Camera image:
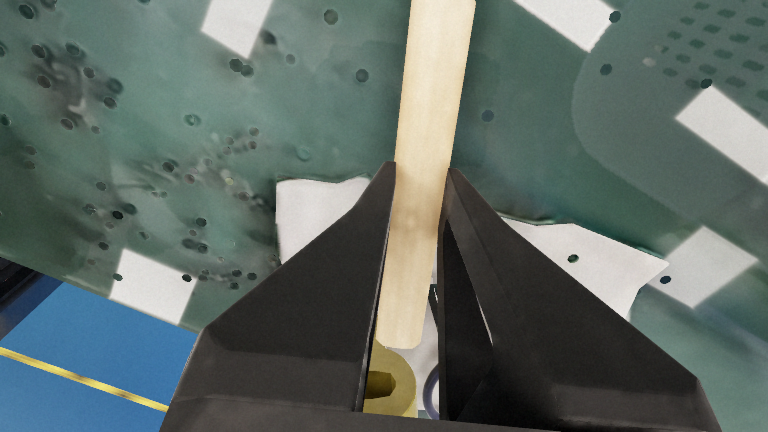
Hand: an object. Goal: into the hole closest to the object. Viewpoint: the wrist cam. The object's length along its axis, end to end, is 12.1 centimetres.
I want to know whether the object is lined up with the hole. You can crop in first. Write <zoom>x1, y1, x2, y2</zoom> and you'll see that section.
<zoom>300, 182, 550, 432</zoom>
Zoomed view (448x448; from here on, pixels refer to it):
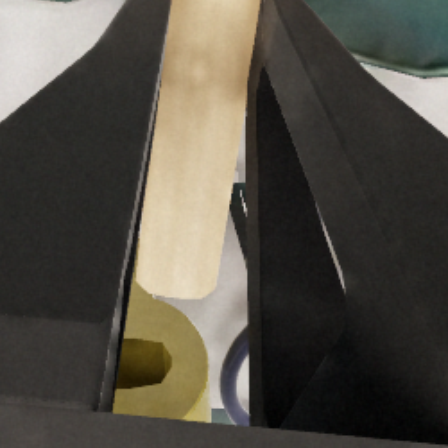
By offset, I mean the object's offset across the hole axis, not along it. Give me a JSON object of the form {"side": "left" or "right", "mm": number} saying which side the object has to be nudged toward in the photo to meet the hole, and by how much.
{"side": "left", "mm": 11.9}
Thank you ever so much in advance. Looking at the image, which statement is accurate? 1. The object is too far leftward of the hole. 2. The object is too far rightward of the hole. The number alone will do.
2
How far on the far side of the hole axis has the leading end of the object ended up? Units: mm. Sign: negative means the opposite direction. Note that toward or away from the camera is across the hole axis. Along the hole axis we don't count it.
-3.4
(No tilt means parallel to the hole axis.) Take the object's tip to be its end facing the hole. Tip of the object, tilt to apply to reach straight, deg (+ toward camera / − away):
-8.7°
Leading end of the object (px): [174, 288]
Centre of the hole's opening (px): [122, 362]
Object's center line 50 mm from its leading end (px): [208, 37]
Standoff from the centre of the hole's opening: 24.1 mm
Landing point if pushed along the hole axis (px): [181, 369]
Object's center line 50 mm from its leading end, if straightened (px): [157, 60]
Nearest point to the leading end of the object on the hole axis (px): [110, 282]
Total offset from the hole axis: 12.3 mm
